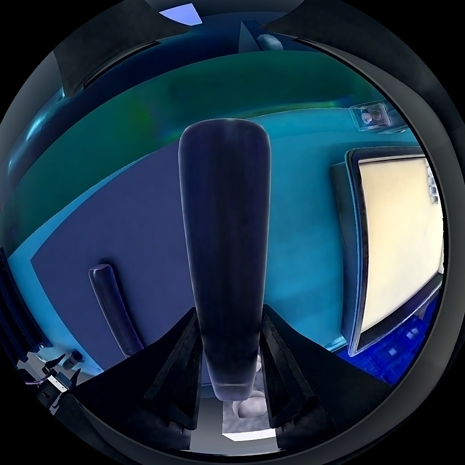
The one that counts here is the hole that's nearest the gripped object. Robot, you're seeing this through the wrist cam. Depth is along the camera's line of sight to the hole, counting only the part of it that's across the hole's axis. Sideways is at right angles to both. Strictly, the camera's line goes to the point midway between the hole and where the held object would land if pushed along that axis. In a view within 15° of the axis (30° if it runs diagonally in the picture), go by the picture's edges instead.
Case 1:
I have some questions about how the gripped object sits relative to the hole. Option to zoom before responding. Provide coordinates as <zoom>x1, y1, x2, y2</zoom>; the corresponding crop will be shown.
<zoom>130, 250, 310, 430</zoom>
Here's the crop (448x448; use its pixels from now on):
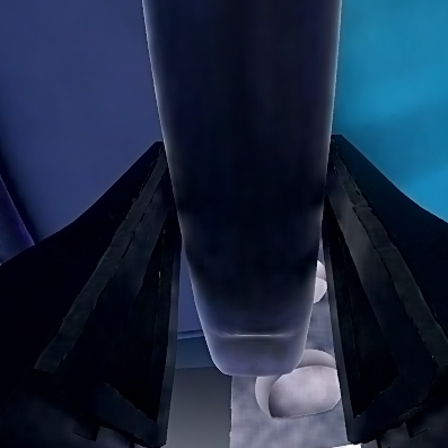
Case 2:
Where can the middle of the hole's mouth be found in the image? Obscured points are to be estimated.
[298, 384]
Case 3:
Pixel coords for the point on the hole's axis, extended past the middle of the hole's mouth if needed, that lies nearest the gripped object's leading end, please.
[281, 359]
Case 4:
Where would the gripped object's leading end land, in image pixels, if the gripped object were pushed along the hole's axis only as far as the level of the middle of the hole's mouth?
[276, 370]
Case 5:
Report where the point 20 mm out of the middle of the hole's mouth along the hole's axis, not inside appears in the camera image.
[286, 366]
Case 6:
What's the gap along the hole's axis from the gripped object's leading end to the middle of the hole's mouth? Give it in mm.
27.3 mm
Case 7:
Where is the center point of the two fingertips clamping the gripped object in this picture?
[249, 161]
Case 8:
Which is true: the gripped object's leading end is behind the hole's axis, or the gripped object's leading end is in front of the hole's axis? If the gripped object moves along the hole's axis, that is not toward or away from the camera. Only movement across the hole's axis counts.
behind
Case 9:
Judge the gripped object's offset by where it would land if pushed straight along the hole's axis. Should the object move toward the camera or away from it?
toward
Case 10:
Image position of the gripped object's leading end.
[256, 343]
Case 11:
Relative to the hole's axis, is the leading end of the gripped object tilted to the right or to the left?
left
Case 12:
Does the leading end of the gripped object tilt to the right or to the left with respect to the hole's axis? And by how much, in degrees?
10° left
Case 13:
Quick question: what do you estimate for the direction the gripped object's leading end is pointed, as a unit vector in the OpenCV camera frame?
[0.02, 0.95, 0.31]
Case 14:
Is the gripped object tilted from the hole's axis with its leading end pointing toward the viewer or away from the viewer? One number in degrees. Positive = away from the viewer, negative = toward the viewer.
13
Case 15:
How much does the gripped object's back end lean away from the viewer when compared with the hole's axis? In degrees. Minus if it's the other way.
-13
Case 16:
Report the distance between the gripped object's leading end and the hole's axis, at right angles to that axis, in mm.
11.6
